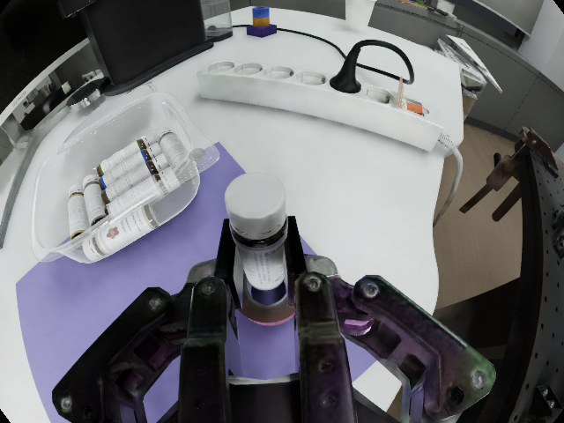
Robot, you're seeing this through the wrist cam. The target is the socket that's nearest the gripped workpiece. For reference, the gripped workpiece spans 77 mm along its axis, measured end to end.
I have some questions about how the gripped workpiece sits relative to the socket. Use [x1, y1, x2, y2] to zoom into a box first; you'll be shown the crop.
[200, 180, 340, 320]
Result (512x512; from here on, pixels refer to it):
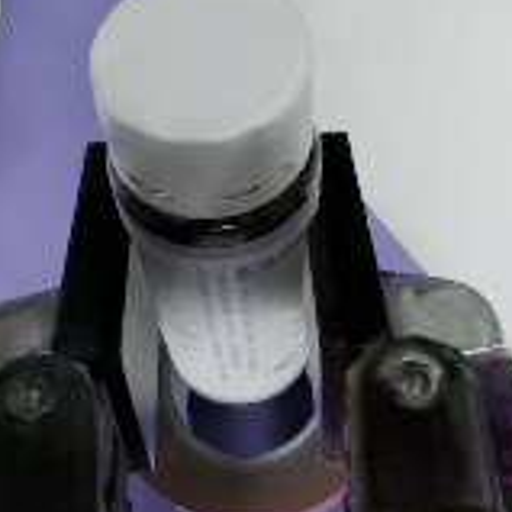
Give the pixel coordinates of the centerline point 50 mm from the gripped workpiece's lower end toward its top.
(219, 194)
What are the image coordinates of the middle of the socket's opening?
(247, 381)
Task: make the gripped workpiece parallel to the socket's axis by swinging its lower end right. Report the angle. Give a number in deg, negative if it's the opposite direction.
0
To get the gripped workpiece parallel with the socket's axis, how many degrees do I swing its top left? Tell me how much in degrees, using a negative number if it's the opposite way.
0
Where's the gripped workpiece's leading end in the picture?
(240, 344)
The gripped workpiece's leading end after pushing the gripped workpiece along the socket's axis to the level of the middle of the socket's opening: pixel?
(243, 357)
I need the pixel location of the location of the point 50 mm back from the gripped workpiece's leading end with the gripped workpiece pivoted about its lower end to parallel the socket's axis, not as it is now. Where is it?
(217, 226)
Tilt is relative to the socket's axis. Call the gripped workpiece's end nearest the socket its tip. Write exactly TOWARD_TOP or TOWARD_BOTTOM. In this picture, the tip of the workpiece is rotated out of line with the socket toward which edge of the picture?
TOWARD_BOTTOM
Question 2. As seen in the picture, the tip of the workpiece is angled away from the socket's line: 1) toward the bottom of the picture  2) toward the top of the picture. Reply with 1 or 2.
1
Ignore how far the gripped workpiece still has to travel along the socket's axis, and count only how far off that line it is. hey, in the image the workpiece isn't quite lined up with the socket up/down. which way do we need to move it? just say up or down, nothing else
down
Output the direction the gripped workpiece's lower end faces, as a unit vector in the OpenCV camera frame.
[-0.01, 0.58, 0.81]
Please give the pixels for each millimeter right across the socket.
5.7
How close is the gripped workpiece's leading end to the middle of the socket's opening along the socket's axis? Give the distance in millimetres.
Can't tell exactly when looking along the axis: roughly 3 to 19 mm. A side view would settle it.
